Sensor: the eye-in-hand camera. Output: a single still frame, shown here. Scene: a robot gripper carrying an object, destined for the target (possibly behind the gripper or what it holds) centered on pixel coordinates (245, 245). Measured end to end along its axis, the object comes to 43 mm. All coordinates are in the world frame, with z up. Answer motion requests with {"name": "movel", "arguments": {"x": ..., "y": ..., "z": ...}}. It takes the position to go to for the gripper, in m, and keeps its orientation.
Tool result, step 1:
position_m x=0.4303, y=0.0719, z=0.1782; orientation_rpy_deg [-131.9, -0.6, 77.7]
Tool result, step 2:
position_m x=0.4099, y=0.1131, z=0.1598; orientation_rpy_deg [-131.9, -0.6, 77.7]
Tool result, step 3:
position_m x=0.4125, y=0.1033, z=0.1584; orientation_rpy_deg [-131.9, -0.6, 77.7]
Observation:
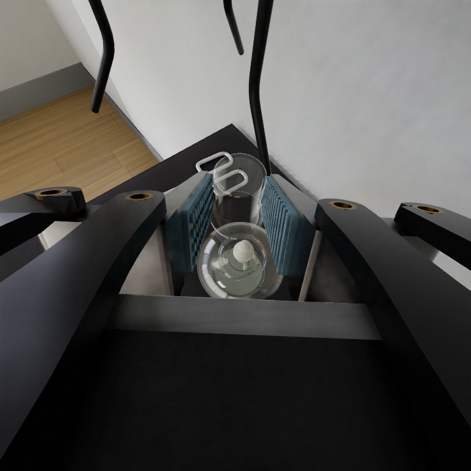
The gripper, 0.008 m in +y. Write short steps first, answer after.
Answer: Now at x=0.4125, y=0.1033, z=0.1584
Move by x=0.0000, y=0.0080, z=0.0000
x: 0.4125 + 0.0000 = 0.4125
y: 0.1033 + 0.0080 = 0.1113
z: 0.1584 + 0.0000 = 0.1584
Answer: {"name": "movel", "arguments": {"x": 0.4125, "y": 0.1113, "z": 0.1584}}
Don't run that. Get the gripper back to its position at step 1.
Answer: {"name": "movel", "arguments": {"x": 0.4303, "y": 0.0719, "z": 0.1782}}
